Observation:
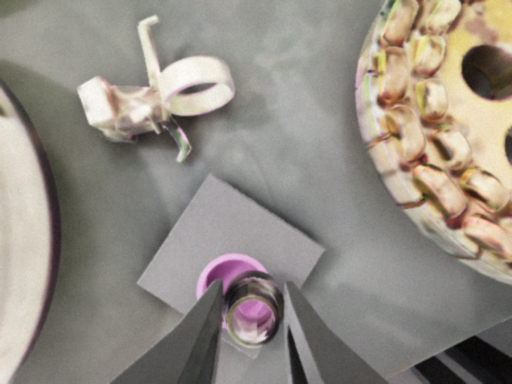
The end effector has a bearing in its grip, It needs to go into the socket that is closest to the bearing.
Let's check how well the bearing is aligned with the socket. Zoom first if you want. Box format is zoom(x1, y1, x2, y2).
zoom(190, 200, 370, 380)
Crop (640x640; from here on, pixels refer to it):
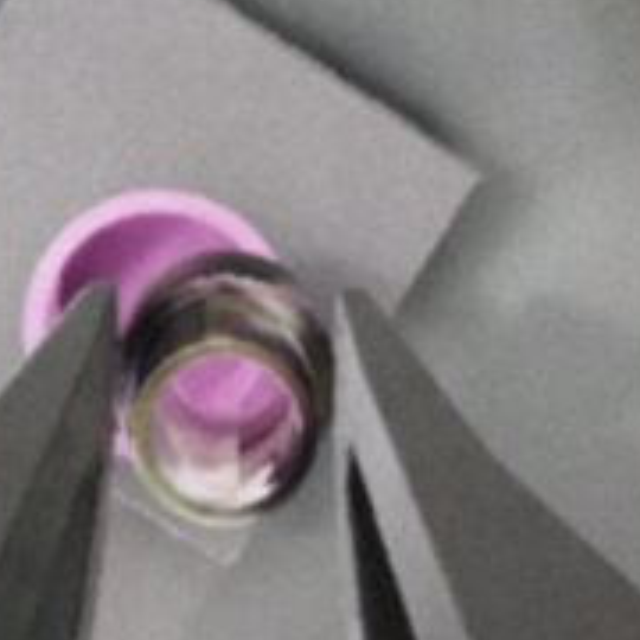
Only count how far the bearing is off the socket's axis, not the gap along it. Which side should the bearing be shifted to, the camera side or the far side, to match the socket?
The far side, 2.2 mm.
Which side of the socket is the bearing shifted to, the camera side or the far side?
The camera side, 2.2 mm.
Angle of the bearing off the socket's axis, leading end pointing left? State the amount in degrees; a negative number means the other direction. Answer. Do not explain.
-1
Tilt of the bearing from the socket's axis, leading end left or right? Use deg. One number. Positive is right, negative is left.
1
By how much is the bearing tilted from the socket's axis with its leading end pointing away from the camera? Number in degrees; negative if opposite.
-1
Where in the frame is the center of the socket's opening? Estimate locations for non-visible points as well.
(158, 325)
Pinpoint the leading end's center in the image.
(225, 353)
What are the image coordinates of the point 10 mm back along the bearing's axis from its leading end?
(224, 391)
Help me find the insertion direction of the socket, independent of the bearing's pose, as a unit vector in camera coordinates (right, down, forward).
[-0.03, 0.02, 1.00]
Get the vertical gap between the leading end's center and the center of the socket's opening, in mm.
14.8
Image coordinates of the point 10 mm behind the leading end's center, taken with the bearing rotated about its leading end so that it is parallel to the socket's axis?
(227, 389)
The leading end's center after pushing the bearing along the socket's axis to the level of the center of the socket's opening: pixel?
(223, 311)
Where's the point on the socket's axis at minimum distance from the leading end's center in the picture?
(151, 369)
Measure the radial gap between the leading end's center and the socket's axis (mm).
8.8
